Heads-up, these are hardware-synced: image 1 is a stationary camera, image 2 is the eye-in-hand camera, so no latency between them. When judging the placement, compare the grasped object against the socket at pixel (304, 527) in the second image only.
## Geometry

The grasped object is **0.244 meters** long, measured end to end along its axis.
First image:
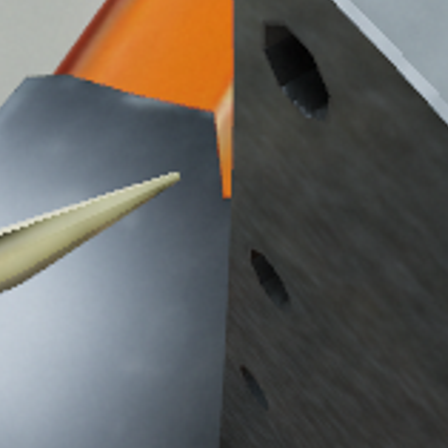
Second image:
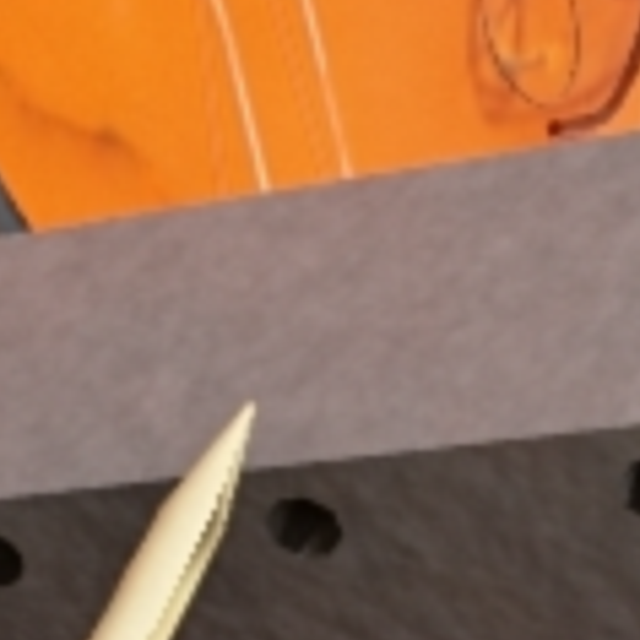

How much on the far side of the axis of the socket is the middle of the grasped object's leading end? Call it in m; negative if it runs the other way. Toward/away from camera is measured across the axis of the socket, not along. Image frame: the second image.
-0.0098
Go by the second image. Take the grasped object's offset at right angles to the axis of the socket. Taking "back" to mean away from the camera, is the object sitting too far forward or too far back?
too far forward
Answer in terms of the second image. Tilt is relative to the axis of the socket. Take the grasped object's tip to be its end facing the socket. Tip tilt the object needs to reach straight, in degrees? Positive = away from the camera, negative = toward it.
-4°
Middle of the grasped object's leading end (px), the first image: [178, 175]
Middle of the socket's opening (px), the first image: [270, 282]
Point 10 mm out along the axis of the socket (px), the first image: [167, 345]
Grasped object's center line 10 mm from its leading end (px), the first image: [75, 225]
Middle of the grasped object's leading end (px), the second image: [250, 407]
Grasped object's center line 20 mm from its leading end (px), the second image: [172, 557]
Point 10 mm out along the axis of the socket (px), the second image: [268, 609]
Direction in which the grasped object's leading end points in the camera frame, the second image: [0.33, -0.60, 0.73]
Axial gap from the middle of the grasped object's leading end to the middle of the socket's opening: 0.0010 m
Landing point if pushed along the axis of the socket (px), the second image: [254, 399]
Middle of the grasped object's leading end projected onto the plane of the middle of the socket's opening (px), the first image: [188, 169]
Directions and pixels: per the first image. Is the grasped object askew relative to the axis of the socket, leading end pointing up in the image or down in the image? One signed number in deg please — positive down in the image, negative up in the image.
4
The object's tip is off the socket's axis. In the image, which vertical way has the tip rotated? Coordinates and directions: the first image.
Down
